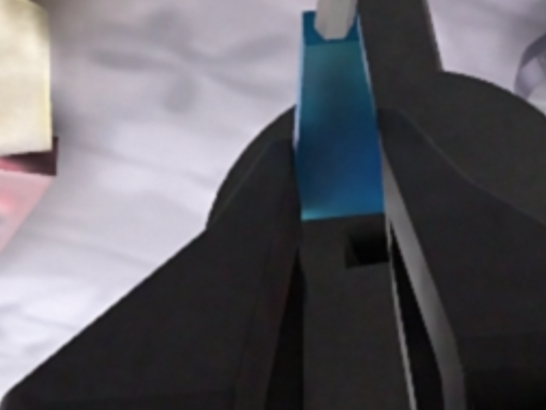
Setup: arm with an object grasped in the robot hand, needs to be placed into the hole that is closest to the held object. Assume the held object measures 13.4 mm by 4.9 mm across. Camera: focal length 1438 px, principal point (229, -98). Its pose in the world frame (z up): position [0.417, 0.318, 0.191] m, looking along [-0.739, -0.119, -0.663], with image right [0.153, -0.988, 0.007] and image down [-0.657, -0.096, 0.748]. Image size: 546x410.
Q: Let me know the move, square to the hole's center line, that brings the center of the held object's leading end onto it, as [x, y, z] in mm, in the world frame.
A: [1.2, -2.5, -8.2]
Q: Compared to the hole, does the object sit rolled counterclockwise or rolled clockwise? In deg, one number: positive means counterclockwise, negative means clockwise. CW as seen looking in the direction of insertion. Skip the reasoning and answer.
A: -1
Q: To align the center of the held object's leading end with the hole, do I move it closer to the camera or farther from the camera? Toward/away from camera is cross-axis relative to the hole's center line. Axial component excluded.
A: farther
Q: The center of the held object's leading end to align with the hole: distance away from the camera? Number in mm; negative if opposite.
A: +7.1
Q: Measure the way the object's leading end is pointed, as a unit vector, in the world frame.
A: [-0.97, -0.23, 0.00]
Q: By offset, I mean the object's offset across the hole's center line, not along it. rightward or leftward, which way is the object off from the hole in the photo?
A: leftward
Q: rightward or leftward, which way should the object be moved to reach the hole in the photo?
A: rightward
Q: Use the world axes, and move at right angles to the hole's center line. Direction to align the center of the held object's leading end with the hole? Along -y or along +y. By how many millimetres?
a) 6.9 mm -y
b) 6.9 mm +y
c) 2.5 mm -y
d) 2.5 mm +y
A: c
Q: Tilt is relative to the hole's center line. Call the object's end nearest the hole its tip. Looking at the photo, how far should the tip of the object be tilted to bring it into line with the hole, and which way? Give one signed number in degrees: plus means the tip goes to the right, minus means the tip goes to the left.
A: 11°
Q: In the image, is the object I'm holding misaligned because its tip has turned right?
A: No
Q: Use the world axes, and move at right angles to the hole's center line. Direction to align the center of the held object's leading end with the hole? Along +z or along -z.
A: -z
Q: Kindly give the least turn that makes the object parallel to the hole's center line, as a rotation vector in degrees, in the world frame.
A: [0, 0, 12]
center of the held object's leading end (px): (340, 202)
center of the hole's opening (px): (394, 238)
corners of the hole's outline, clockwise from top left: (341, 225), (443, 209), (449, 253), (345, 268)
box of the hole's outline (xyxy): [341, 209, 449, 268]
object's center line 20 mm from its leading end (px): (338, 121)
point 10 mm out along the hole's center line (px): (381, 207)
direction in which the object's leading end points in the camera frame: [0.08, 0.66, 0.74]
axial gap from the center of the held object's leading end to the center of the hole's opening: 27.1 mm
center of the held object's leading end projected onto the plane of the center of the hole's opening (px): (380, 291)
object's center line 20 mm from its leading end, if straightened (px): (305, 124)
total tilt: 12 deg
